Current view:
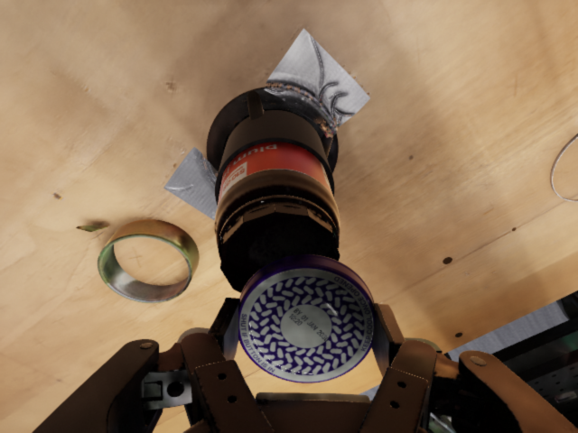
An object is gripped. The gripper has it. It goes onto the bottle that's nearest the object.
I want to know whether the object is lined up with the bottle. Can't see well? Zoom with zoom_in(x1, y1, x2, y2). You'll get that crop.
zoom_in(170, 140, 430, 400)
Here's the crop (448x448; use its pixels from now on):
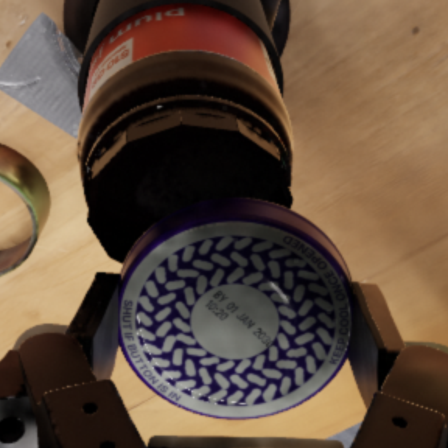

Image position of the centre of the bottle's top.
(190, 210)

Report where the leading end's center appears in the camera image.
(234, 303)

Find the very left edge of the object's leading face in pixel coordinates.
(118, 312)

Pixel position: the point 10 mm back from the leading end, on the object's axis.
(234, 325)

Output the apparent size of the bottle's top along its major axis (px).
206 px

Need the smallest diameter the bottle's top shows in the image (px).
155 px

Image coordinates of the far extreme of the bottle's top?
(200, 282)

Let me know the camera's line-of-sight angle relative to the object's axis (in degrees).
35°

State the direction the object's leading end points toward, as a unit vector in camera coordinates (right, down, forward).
[0.04, -0.33, 0.94]

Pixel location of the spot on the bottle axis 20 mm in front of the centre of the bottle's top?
(194, 260)

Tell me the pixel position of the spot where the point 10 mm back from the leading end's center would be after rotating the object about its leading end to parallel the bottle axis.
(238, 332)

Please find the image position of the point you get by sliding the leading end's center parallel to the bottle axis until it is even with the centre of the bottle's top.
(227, 254)

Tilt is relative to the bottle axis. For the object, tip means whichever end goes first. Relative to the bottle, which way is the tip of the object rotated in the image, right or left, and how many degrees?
Right, 5 degrees

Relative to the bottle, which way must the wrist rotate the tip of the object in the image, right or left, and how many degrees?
Left, 5 degrees

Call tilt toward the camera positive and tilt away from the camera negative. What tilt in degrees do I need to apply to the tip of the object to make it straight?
+15°

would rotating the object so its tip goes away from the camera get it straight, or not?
no

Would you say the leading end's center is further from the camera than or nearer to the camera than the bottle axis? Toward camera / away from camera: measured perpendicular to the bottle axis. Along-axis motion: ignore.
further
